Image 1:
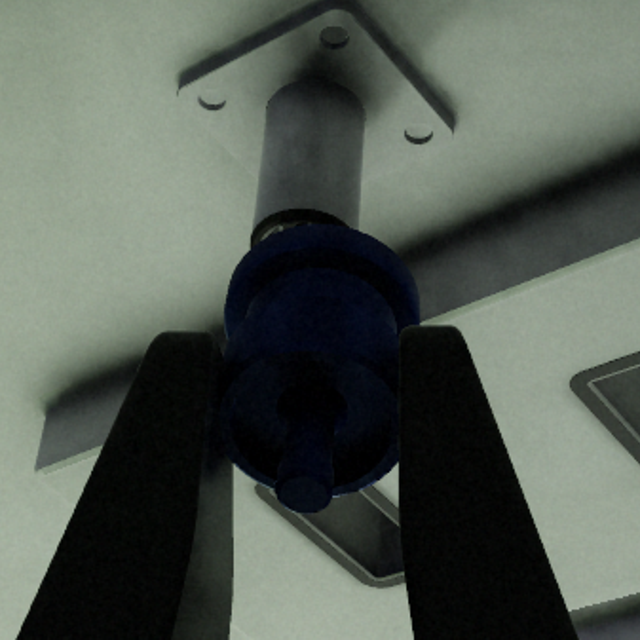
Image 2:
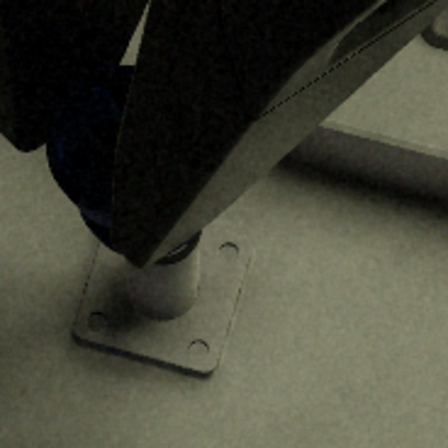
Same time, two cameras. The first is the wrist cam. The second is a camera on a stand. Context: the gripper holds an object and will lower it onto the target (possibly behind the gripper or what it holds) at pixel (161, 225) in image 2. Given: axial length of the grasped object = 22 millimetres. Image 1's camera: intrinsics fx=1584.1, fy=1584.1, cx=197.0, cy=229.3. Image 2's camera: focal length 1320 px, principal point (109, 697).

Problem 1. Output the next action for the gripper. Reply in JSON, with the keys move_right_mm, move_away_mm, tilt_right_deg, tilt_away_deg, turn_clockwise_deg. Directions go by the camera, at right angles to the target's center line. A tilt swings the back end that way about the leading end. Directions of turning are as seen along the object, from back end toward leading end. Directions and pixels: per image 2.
{"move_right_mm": 1.2, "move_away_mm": -1.4, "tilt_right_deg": 12, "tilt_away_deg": 10, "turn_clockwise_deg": 0}
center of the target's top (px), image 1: (303, 251)
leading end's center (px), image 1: (323, 302)
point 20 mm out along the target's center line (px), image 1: (284, 466)
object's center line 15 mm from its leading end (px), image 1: (310, 428)
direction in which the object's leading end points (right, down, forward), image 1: [0.12, -0.52, 0.85]
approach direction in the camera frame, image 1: [0.11, -0.73, 0.68]
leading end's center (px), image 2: (150, 188)
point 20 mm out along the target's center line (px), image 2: (160, 121)
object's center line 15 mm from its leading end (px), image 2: (113, 136)
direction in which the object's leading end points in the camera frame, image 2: [0.25, -0.05, 0.97]
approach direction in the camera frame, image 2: [0.05, 0.12, 0.99]
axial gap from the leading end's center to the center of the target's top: 5 mm
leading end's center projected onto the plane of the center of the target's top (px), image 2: (150, 213)
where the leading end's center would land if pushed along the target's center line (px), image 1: (327, 251)
